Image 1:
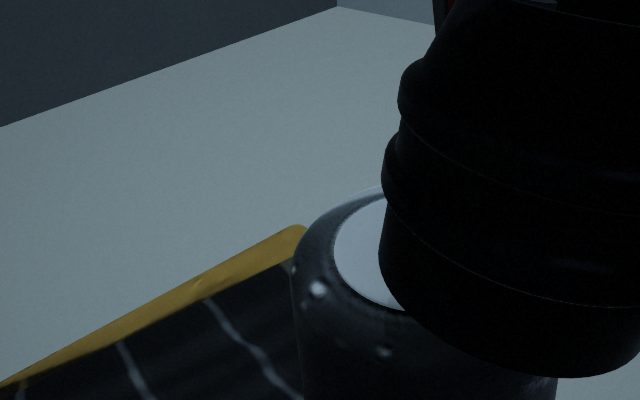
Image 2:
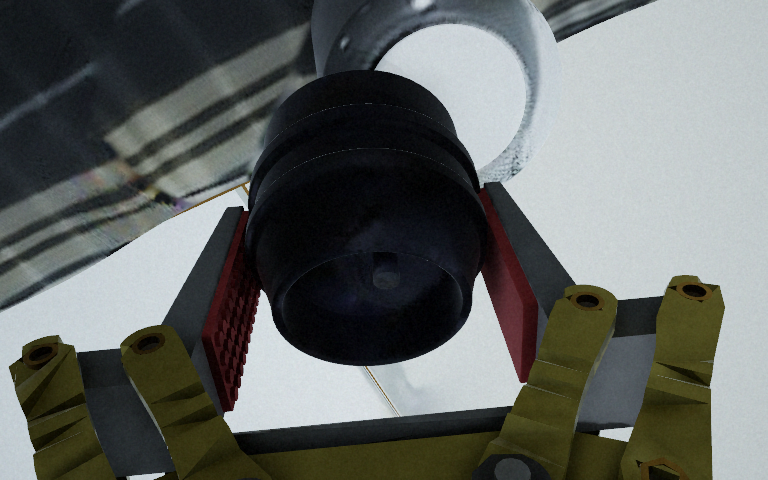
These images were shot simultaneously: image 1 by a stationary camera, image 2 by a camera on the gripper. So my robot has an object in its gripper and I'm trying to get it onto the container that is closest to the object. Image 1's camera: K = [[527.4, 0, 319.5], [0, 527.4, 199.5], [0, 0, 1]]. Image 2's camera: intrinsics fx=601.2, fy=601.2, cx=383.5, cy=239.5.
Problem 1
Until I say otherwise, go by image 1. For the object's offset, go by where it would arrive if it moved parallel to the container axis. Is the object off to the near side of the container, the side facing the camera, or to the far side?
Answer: near
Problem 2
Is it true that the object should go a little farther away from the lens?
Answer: Yes
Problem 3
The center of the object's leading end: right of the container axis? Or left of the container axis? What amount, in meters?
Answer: right, 0.0209 m
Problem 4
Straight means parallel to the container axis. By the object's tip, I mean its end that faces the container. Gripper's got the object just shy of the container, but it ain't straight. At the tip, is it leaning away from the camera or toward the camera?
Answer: Toward
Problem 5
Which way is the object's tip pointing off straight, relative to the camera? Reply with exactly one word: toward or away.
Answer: toward
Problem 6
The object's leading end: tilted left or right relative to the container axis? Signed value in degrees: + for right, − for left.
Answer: -12
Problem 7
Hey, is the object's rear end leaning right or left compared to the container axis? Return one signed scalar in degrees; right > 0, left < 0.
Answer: 12
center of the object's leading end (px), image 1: (505,275)
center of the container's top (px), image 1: (421,244)
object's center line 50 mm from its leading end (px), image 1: (583,61)
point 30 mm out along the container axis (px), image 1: (420,151)
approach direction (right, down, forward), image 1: [0.12, 0.81, 0.57]
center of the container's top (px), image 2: (445,106)
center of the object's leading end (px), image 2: (361,154)
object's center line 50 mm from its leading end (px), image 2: (370,278)
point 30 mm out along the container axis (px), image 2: (460,146)
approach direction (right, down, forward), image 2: [-0.05, -0.55, 0.83]
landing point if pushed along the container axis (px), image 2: (361,141)
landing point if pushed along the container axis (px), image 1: (502,303)
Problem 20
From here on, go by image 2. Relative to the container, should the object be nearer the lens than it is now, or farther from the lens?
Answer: Nearer
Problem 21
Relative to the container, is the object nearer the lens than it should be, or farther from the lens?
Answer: Farther
